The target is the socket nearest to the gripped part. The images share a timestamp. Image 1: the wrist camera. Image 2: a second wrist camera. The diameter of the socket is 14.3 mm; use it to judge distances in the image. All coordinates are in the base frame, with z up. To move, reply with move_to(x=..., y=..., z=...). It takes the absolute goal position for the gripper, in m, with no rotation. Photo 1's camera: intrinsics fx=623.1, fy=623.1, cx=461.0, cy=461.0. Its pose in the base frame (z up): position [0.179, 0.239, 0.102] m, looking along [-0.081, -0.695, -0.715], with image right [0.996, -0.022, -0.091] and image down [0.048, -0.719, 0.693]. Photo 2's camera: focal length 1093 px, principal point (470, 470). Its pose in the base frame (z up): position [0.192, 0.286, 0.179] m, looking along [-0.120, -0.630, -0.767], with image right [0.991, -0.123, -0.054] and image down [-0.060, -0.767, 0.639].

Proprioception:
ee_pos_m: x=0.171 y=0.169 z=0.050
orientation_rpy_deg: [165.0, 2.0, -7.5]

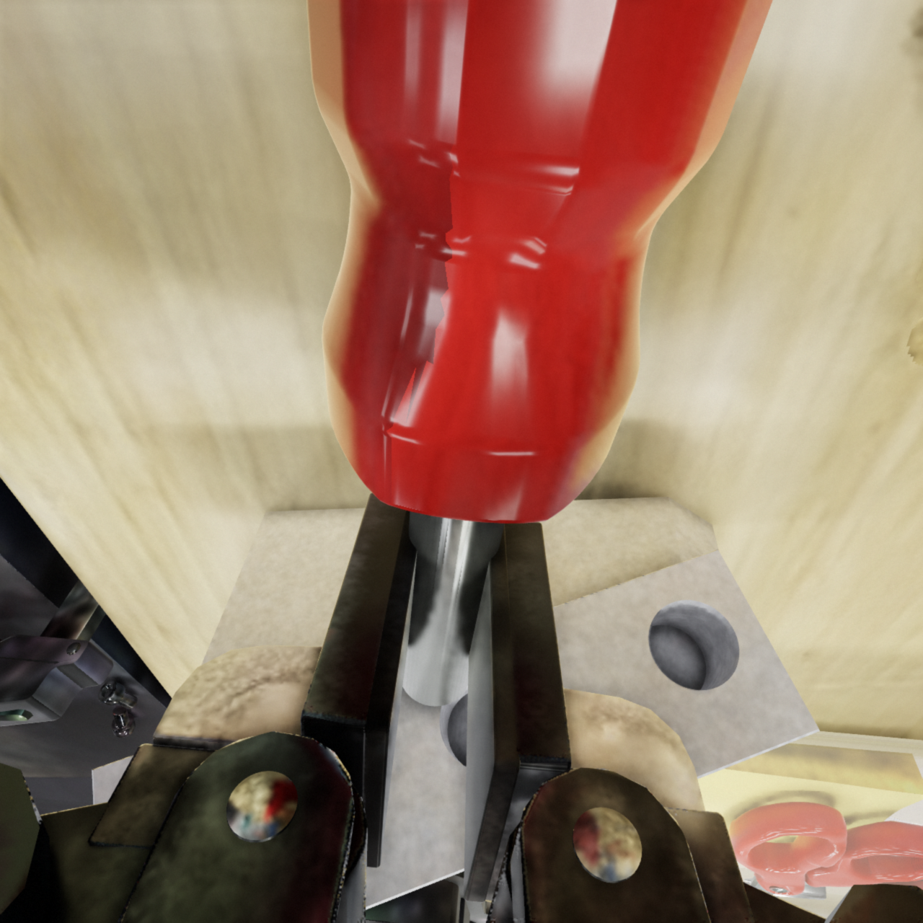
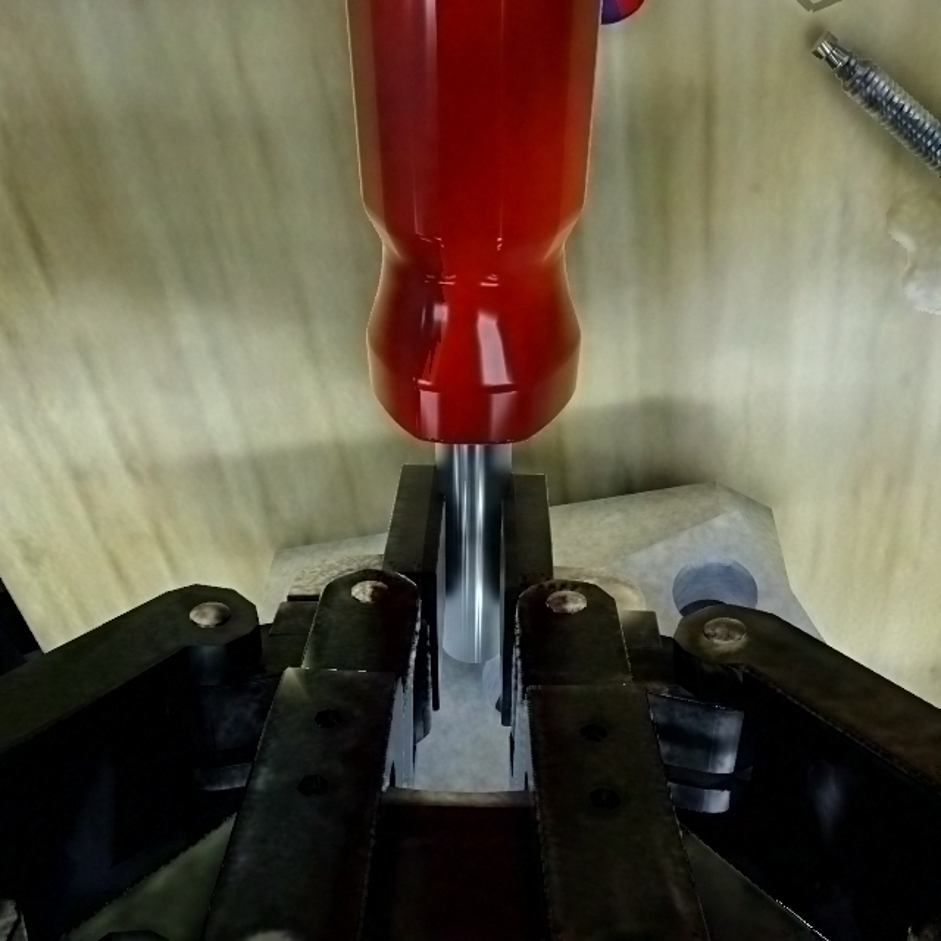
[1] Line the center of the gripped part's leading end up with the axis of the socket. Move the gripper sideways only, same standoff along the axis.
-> move_to(x=0.179, y=0.167, z=0.056)
